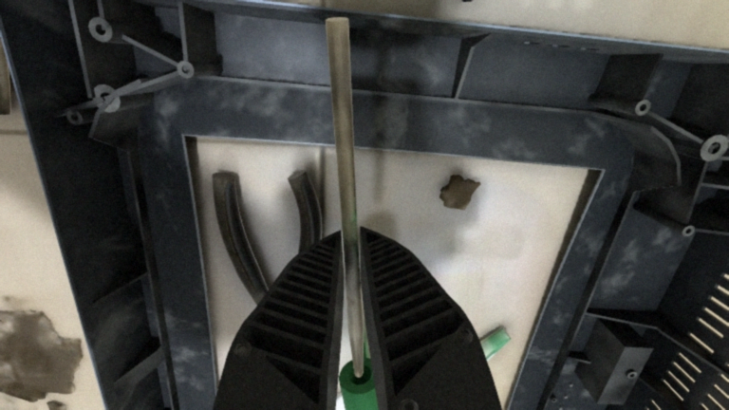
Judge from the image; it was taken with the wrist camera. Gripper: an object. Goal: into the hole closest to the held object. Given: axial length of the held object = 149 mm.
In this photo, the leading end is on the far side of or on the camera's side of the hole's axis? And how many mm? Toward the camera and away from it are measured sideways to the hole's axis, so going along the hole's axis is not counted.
camera's side, 7 mm
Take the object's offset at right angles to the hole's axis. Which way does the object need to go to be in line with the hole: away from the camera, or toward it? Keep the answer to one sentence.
It needs to go away from the camera.
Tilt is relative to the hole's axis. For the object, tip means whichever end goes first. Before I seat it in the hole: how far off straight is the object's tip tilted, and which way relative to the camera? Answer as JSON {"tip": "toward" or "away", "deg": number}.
{"tip": "away", "deg": 15}
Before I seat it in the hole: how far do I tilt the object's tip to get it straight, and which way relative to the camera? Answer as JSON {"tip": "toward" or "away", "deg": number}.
{"tip": "toward", "deg": 15}
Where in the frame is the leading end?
(358, 373)
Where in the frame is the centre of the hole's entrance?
(360, 374)
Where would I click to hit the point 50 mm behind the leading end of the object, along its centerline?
(354, 307)
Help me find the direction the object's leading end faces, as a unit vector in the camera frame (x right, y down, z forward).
[0.02, 0.80, 0.60]
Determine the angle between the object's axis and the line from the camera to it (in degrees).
27°
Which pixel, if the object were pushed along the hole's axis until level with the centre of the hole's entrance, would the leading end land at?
(361, 386)
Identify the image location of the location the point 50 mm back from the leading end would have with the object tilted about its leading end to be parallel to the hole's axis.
(343, 285)
